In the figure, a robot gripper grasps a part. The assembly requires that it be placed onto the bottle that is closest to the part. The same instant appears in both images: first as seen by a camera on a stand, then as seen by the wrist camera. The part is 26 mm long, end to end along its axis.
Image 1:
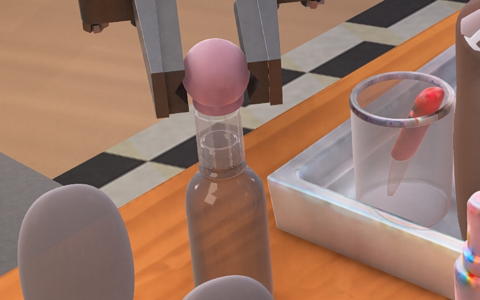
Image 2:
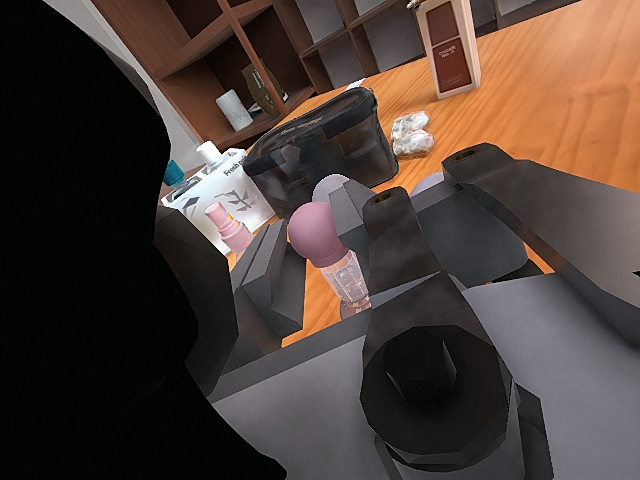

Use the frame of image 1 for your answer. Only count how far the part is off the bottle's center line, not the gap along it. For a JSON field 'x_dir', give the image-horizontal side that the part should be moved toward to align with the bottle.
left
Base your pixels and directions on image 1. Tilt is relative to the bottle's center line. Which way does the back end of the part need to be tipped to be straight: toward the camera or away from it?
The back end needs to be tipped away from the camera.
